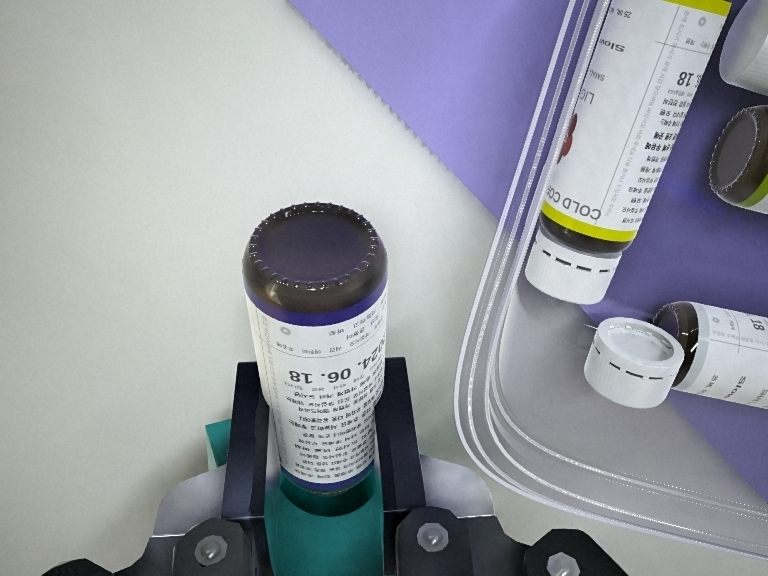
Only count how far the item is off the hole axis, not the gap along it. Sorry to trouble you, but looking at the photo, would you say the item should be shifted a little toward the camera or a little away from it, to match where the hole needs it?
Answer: away
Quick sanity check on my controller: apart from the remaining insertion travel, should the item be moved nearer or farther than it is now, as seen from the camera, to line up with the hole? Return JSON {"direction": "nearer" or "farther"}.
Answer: {"direction": "farther"}
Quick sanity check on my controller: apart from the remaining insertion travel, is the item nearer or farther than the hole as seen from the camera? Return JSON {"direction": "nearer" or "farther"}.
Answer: {"direction": "nearer"}
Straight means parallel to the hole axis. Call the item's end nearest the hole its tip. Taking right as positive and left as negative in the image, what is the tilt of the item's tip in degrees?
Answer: 7°
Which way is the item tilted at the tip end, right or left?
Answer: Right
